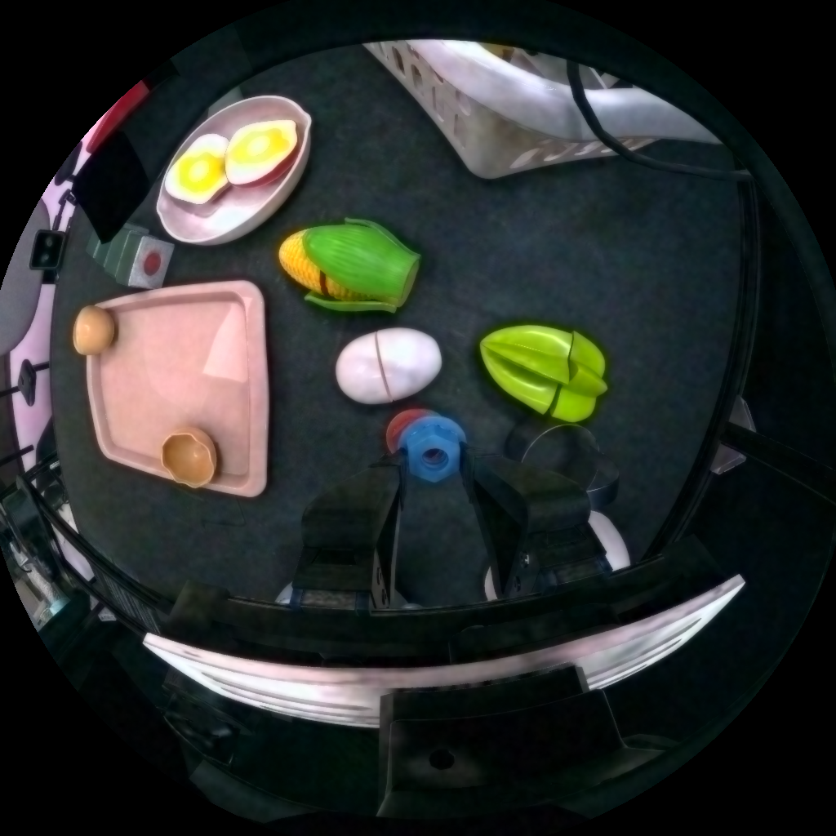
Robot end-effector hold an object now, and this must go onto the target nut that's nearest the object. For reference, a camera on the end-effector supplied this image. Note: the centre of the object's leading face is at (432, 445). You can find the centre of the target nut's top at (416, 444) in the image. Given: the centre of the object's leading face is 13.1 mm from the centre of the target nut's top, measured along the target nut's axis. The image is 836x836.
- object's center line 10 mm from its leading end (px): (433, 456)
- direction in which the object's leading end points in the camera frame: [-0.04, -0.44, 0.89]
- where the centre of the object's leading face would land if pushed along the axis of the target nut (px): (430, 437)

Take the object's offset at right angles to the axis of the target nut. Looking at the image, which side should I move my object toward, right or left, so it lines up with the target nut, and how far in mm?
Left, 8.2 mm

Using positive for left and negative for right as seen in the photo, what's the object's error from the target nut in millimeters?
-8.2 mm

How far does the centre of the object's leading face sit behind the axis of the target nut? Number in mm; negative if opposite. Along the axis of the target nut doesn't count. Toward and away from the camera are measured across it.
-3.7

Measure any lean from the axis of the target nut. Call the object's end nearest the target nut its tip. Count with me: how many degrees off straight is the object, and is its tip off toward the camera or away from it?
11 degrees, toward the camera.

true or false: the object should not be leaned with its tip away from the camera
false
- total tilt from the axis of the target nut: 11 degrees
